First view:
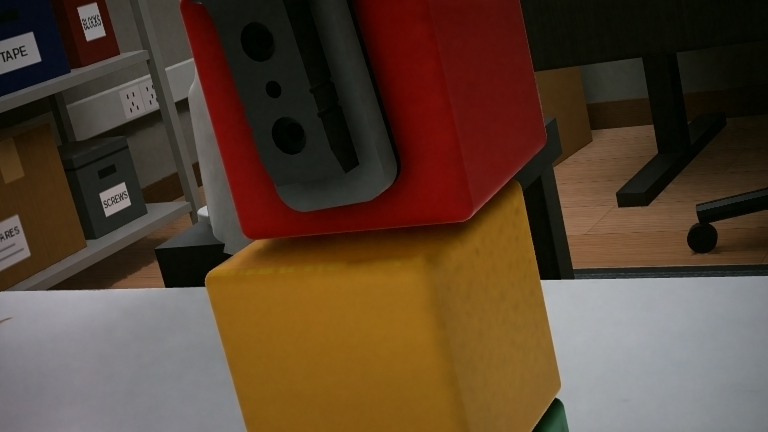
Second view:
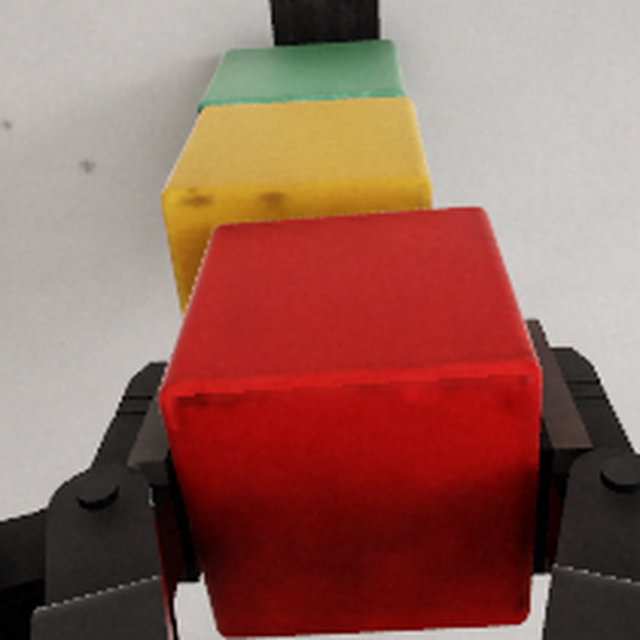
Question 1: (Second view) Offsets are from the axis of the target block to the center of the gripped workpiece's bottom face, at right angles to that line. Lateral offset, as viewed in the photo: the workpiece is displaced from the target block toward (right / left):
Right

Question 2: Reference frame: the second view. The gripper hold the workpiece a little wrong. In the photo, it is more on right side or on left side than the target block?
Right side

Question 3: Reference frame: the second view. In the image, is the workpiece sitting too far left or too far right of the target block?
Right

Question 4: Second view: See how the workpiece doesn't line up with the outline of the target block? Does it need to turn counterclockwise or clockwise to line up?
clockwise

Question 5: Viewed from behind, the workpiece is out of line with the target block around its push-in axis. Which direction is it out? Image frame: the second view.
Counterclockwise

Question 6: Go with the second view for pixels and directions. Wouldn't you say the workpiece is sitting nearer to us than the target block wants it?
No

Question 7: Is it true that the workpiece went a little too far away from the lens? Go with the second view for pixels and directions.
Yes

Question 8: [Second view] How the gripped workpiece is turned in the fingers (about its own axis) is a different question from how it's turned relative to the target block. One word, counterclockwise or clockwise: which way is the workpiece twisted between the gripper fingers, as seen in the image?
counterclockwise

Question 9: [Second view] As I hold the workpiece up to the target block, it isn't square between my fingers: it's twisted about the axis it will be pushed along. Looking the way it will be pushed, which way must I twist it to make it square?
Clockwise

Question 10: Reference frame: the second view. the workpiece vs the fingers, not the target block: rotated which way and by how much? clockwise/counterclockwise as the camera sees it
counterclockwise, 2°
